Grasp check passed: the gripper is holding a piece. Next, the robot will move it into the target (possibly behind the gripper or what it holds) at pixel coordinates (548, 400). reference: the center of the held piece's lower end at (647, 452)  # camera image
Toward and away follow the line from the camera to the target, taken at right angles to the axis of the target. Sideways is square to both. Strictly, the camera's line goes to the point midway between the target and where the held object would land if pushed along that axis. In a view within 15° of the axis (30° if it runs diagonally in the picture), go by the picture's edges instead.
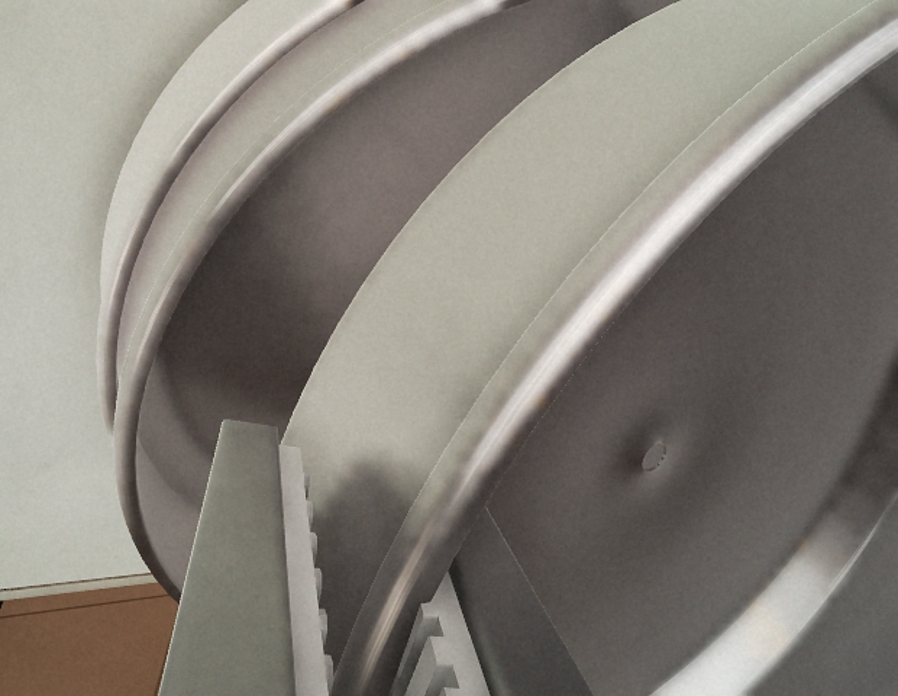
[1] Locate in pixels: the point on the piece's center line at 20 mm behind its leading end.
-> (741, 519)
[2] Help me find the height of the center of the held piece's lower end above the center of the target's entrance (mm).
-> 22
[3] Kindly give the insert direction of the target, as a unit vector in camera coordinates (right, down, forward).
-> [-0.43, -0.57, 0.70]
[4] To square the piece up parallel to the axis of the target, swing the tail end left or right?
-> left
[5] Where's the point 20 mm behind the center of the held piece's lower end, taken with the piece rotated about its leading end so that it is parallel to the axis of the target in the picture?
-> (728, 538)
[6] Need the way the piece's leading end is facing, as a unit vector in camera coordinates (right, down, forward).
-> [-0.50, -0.41, 0.76]
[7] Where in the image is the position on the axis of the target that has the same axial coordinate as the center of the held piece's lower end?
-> (615, 478)
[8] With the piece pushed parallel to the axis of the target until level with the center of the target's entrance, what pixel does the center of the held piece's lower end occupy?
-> (576, 376)
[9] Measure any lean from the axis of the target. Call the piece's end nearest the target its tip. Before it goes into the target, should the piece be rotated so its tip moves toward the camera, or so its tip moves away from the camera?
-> It should be rotated so its tip moves toward the camera.
